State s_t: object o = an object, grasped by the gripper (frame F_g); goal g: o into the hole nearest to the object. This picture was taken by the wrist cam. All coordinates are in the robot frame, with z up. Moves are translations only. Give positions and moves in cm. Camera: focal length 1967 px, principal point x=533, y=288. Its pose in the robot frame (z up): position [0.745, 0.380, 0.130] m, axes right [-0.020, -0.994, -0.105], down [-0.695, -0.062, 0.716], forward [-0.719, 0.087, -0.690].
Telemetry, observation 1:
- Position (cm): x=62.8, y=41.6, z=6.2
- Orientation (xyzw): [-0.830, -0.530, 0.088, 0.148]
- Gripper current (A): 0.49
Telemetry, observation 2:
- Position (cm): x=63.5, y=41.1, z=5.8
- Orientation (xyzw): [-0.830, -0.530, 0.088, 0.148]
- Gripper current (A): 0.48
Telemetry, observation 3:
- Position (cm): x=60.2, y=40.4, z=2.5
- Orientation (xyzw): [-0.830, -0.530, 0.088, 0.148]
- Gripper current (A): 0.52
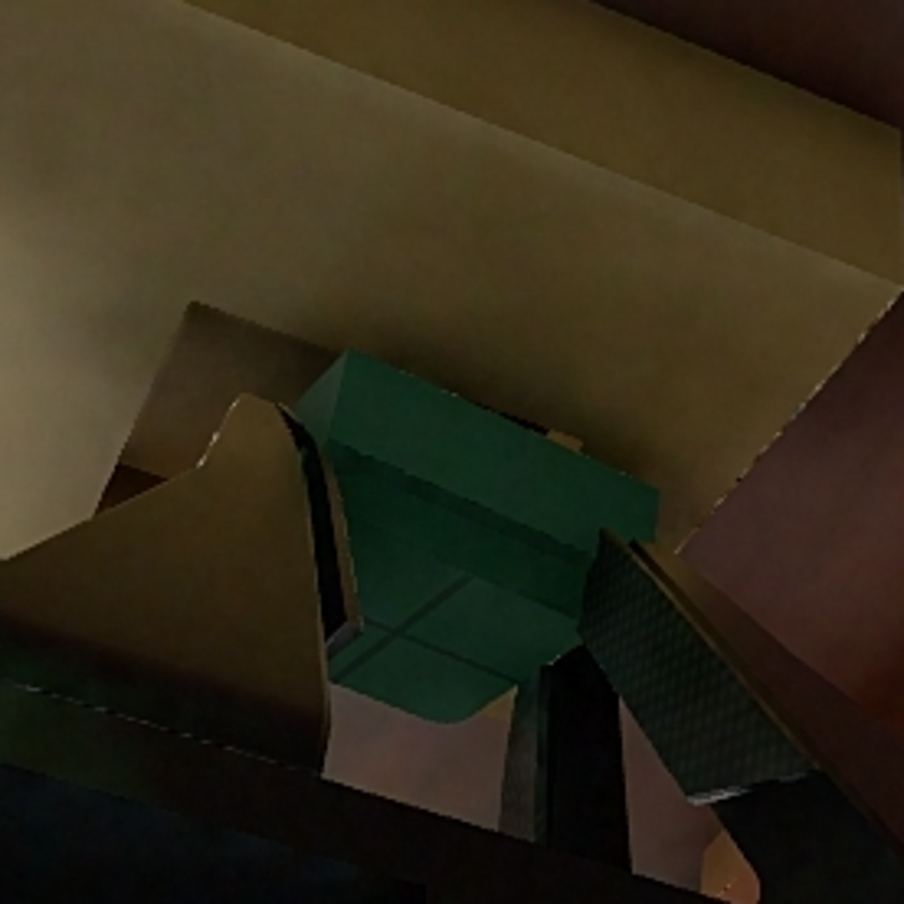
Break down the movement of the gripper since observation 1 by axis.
x=-2.6, y=-1.2, z=-3.7
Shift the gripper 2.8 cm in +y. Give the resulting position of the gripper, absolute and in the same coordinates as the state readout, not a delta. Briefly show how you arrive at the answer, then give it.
Now at x=60.2, y=40.4, z=2.5
Move by x=0.0, y=2.8, z=0.0
x: 60.2 + 0.0 = 60.2
y: 40.4 + 2.8 = 43.2
z: 2.5 + 0.0 = 2.5
=> x=60.2, y=43.2, z=2.5
